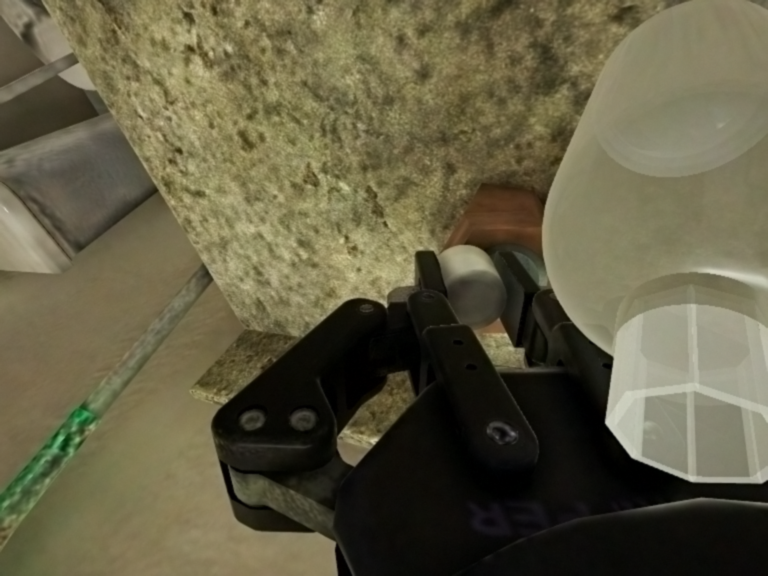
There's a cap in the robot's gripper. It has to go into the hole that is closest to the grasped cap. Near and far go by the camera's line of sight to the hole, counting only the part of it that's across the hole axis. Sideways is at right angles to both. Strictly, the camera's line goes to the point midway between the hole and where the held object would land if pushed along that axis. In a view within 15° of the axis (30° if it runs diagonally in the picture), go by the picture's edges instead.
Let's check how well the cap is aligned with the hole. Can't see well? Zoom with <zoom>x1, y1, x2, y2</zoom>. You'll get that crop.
<zoom>340, 120, 610, 390</zoom>
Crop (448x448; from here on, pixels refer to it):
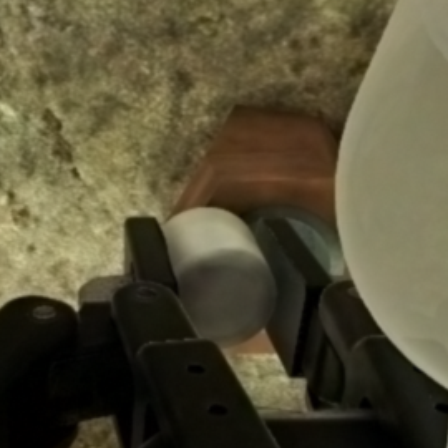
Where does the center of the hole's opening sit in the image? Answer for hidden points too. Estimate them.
(272, 271)
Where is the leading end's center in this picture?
(201, 256)
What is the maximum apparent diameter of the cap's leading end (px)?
109
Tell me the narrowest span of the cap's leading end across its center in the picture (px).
95
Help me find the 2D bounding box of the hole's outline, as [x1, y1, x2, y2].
[214, 217, 330, 321]
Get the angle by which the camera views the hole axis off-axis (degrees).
26.6
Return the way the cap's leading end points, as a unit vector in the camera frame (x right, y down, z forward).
[0.01, -0.46, 0.89]
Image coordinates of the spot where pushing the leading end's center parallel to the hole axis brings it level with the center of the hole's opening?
(197, 243)
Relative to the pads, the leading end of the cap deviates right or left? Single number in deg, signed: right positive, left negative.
+1.6
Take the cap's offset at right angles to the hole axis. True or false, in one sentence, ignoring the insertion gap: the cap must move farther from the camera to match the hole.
True, it must move farther from the camera.
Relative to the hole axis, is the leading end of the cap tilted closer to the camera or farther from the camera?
closer
